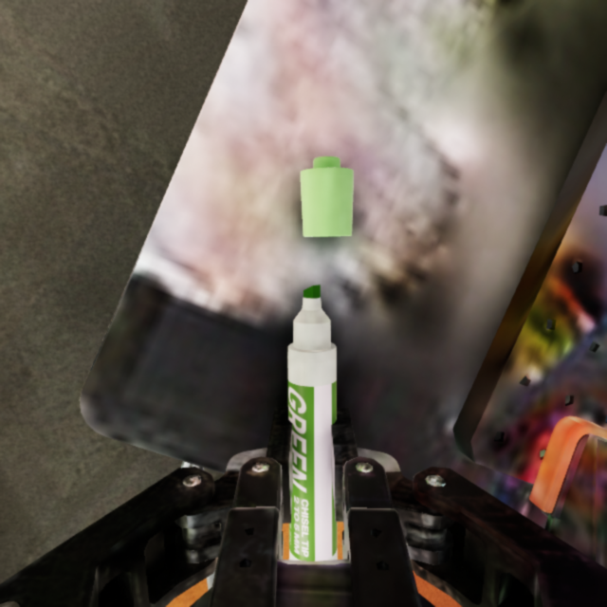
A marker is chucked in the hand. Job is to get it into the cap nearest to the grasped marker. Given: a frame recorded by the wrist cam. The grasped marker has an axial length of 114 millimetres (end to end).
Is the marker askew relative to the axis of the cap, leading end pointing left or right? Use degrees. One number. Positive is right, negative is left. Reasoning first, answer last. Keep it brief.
Leading end at (312, 284)
50 mm back along its center line: (313, 423)
If it were straight, that would be at (315, 423)
The difference has a component of 1.3 px left
At about 2.79 px/mm, that's 1.3 / 2.79 = 0.5 mm
Its rear end leans asin(0.5 / 50) = 1° that way, so its leading end points right
Answer: +1

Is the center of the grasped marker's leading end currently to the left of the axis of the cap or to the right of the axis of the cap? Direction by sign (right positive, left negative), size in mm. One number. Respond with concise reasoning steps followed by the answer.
Leading end at (312, 284), cap at (327, 236)
Gap along the axis ≈ 16.3 mm
Pushed straight in, it lands at (312, 236)
Its miss has a component of 15.2 px left
Scale that way ≈ 2.89 px/mm
Offset = 15.2 / 2.89 = 5.3 mm
Answer: -5.3

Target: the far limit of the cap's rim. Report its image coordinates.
(327, 236)

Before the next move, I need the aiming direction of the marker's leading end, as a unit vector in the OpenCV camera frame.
[-0.01, -0.99, -0.15]
